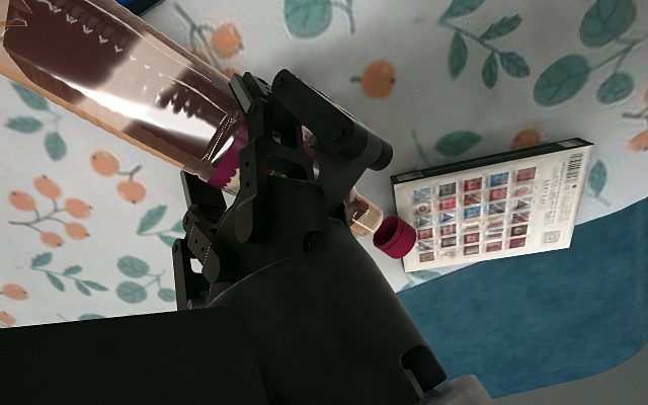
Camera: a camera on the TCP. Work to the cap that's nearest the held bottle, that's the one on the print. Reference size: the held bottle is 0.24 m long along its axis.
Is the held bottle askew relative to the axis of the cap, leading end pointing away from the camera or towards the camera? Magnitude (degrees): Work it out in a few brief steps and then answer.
If it were straight, the held bottle would be seen about 64° from end-on
It's seen about 56° from end-on
Its tail end leans 64 - 56 = 8° towards the camera, so its leading end points away from the camera
=> away, 8 degrees

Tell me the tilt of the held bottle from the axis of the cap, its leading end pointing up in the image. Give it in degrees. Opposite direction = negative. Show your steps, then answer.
Leading end at (371, 221)
50 mm back along its center line: (323, 193)
If it were straight, that would be at (323, 188)
The difference has a component of 4.0 px down in the image
At about 1.31 px/mm, that's 4.0 / 1.31 = 3.1 mm
Its tail end leans asin(3.1 / 50) = 4° that way, so its leading end points up in the image
=> +4

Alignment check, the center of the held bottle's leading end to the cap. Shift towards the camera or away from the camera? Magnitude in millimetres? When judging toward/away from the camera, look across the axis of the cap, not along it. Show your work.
Leading end at (371, 221), cap at (386, 230)
Gap along the axis ≈ 10.7 mm
Pushed straight in, it lands at (381, 228)
Its miss has a component of 5.2 px away from the camera
Scale that way ≈ 0.61 px/mm
Offset = 5.2 / 0.61 = 8.5 mm
=> towards, 8.5 mm

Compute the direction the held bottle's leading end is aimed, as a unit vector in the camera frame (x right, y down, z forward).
[0.79, 0.45, 0.41]

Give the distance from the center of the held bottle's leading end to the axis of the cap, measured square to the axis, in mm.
8.7 mm
